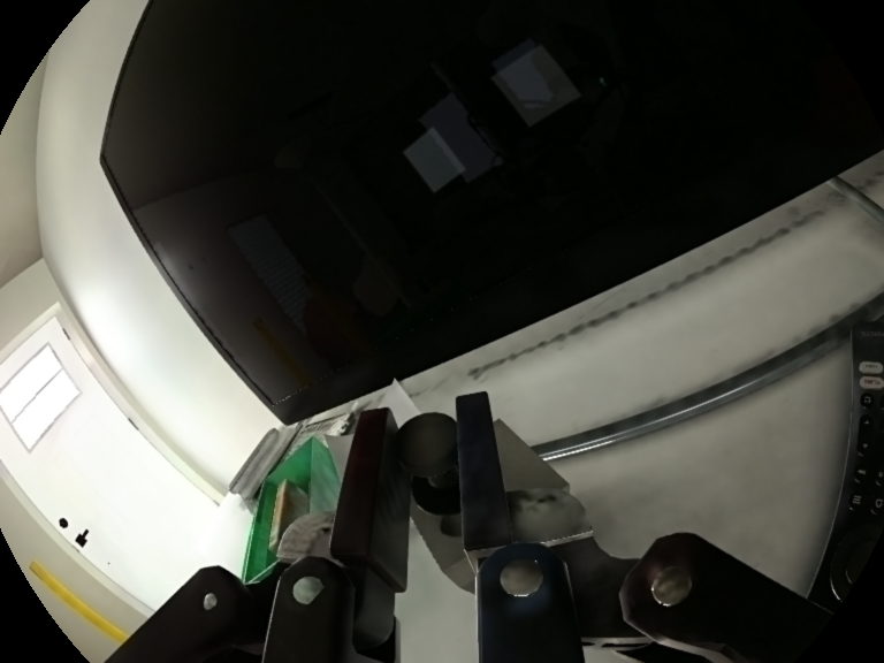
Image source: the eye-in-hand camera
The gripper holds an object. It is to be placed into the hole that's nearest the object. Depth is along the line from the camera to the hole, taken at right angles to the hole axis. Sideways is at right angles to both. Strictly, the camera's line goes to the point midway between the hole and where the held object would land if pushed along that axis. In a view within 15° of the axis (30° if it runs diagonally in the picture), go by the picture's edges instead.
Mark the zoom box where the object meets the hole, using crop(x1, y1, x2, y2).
crop(350, 400, 560, 610)
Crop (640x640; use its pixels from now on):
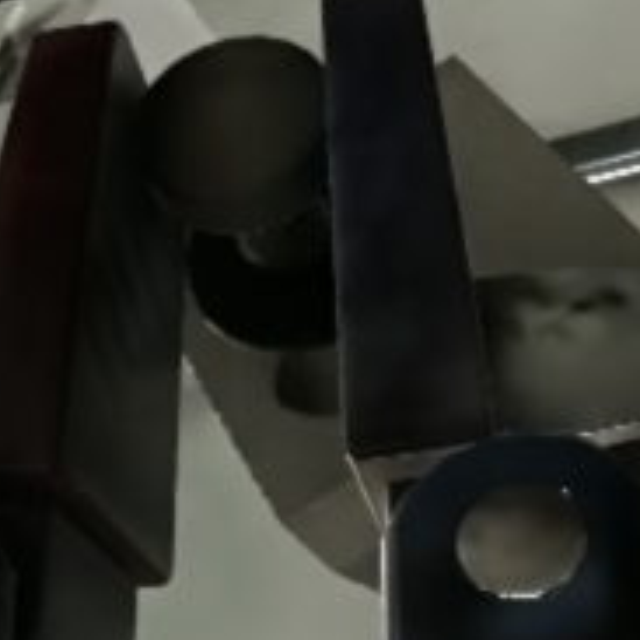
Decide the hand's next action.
Shift the object 6.6 mm away from the camera. Then guide it straight in.
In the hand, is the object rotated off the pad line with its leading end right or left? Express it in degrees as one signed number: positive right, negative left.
3
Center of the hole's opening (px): (335, 329)
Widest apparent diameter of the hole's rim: 192 px
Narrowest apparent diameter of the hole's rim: 161 px
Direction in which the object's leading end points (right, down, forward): [0.25, 0.82, 0.52]
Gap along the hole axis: 26.4 mm
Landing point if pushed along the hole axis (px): (360, 374)
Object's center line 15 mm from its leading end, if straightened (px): (252, 167)
